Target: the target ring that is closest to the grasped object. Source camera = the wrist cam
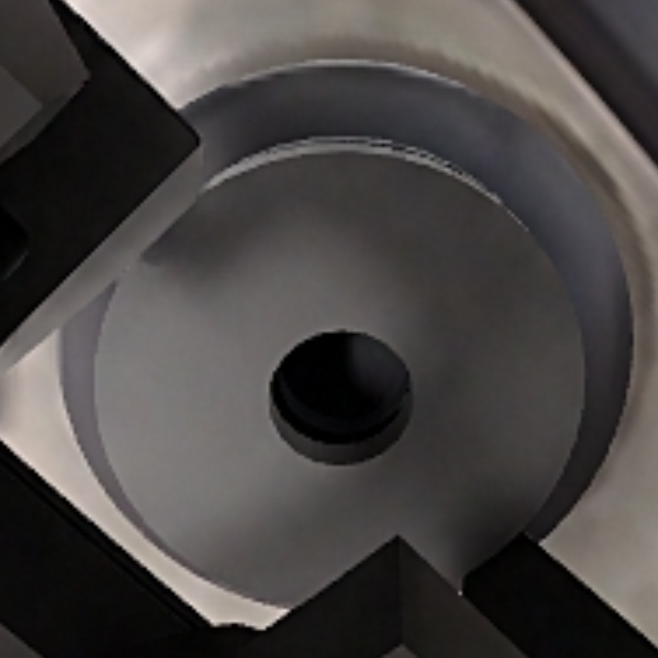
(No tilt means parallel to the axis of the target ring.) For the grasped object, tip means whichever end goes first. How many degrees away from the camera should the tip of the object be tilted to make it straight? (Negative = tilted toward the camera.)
3.7°

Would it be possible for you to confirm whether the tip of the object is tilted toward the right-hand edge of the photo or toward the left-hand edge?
It is tilted toward the left-hand edge.
